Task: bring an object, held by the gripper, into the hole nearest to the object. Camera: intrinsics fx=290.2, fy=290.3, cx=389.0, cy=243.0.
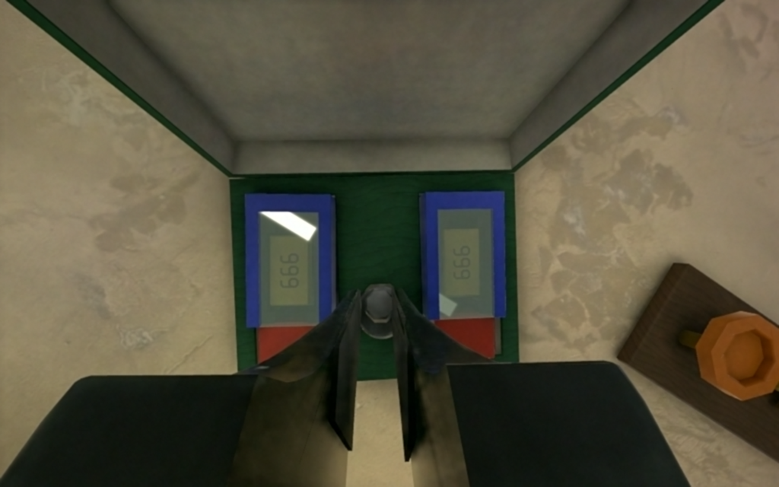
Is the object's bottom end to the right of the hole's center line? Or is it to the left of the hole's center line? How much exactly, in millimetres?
left, 0.3 mm
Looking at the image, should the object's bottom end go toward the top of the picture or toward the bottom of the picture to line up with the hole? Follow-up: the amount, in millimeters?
up, 0.2 mm
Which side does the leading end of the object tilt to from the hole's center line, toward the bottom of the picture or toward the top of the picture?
down
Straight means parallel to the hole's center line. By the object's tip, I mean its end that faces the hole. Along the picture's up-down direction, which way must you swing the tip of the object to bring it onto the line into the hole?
Upward
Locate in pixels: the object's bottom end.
(381, 314)
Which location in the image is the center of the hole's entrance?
(381, 308)
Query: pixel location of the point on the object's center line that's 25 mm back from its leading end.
(380, 305)
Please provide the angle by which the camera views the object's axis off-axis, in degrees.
10°
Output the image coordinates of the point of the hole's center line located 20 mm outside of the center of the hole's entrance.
(382, 316)
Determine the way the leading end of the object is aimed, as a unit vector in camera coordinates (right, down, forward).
[0.01, 0.40, 0.91]
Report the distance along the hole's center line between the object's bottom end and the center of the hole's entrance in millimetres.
Hard to tell from nearly end-on: about 1 to 20 mm. A side view would help.
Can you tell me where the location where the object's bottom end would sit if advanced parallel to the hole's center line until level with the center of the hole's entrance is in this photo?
(380, 308)
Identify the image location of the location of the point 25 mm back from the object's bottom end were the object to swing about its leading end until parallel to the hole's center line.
(384, 328)
